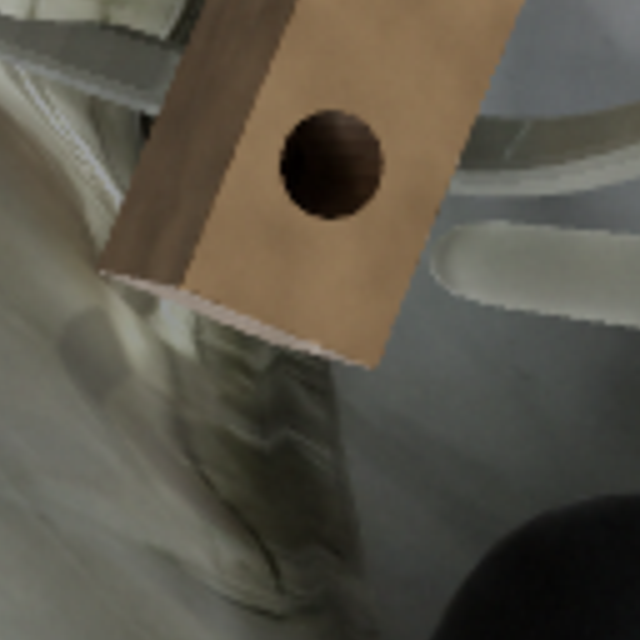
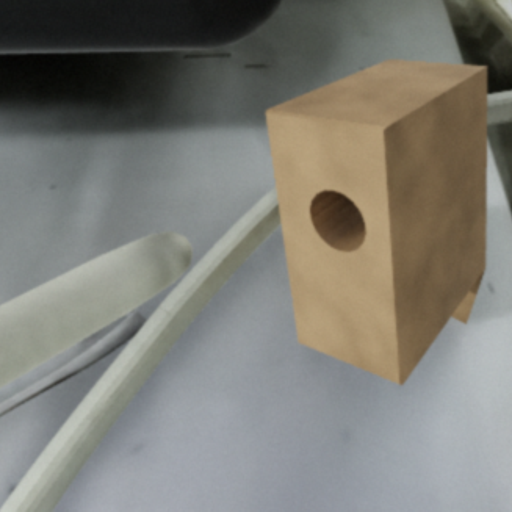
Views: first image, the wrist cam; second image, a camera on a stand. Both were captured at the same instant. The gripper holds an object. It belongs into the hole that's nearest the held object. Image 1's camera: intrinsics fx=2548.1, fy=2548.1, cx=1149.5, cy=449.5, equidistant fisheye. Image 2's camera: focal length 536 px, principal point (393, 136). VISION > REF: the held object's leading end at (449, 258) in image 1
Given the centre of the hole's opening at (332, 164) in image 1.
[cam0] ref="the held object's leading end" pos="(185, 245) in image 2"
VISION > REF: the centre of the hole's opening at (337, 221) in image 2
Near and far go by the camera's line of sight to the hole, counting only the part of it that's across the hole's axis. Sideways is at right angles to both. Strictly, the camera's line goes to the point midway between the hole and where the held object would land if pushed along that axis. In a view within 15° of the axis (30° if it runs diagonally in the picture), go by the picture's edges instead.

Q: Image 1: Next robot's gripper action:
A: Swing the object's rear end 9° to the near side, pivoting on its leading end. Shift the object 7.7 mm toward the top of the picture and 5.1 mm to the near side. Then push it straight in.
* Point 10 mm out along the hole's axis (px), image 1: (364, 165)
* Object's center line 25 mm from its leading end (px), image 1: (597, 276)
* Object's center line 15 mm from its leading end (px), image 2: (57, 314)
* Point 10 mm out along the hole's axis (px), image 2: (294, 254)
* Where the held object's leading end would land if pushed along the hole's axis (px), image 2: (296, 179)
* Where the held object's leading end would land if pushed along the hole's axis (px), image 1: (374, 248)
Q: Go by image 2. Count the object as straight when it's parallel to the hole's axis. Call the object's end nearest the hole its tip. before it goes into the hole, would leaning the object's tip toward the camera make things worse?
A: yes
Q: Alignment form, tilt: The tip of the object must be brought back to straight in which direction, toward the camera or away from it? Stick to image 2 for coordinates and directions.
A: The tip must be brought back 8° away from the camera.
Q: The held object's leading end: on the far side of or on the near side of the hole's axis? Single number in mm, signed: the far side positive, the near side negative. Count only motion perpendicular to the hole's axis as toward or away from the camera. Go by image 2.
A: 2.3
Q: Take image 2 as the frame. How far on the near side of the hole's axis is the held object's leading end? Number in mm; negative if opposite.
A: -2.3
